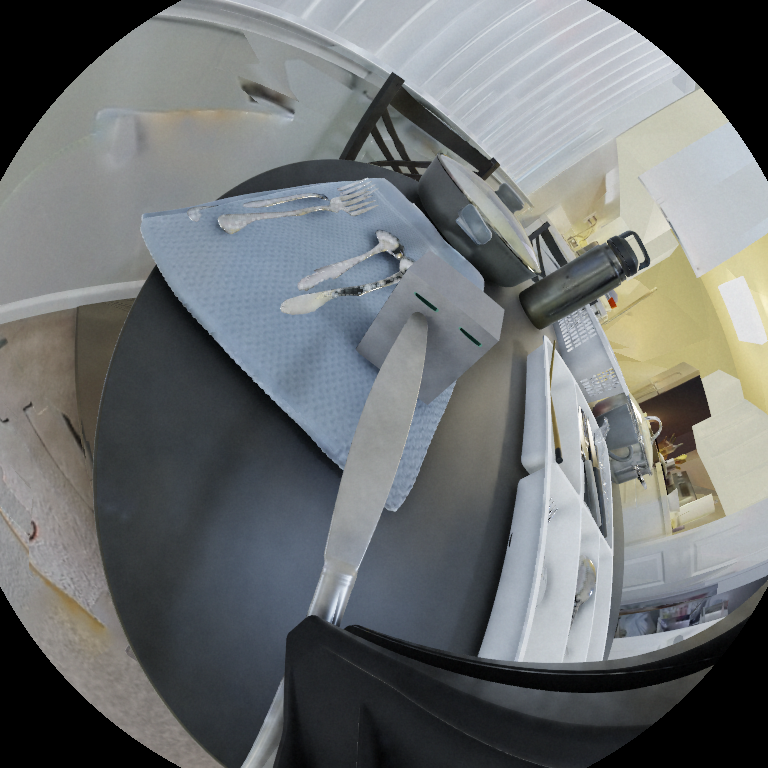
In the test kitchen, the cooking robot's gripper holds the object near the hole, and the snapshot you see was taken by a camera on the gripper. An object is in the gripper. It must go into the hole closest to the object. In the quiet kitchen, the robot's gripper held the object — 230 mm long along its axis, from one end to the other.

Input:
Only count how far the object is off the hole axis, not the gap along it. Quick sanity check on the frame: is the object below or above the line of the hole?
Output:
Below

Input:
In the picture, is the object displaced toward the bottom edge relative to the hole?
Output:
Yes

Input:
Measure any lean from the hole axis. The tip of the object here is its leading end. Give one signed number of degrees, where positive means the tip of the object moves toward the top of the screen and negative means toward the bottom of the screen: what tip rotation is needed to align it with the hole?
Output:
-9

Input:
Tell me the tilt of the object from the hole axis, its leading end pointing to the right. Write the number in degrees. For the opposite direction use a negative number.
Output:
-8

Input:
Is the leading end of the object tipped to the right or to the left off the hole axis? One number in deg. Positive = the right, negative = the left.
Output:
-8

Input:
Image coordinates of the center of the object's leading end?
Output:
[421, 313]

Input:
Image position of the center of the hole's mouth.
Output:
[425, 302]

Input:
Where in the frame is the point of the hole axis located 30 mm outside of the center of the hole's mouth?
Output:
[404, 330]

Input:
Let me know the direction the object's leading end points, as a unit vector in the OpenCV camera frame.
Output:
[0.26, -0.73, 0.63]

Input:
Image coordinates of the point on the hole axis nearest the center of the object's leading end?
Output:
[424, 304]

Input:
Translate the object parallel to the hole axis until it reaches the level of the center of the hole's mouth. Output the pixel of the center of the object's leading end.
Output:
[422, 311]
